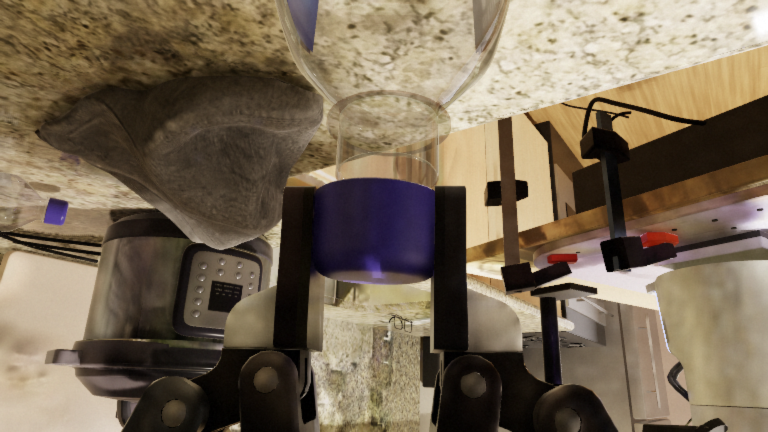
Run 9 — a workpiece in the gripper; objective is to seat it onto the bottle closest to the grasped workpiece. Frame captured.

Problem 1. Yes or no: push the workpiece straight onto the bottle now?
No. Swing the workpiece's tail end 4° towards the camera, pivoting on its leading end. Shift the workpiece 1.9 mm right and 2.5 mm towards the camera. Then slide it straight on.
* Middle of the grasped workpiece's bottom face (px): (378, 197)
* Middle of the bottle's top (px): (386, 178)
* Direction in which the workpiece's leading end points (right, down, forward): [0.04, -0.97, 0.26]
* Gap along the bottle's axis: 4.2 mm
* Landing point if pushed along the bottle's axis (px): (378, 181)
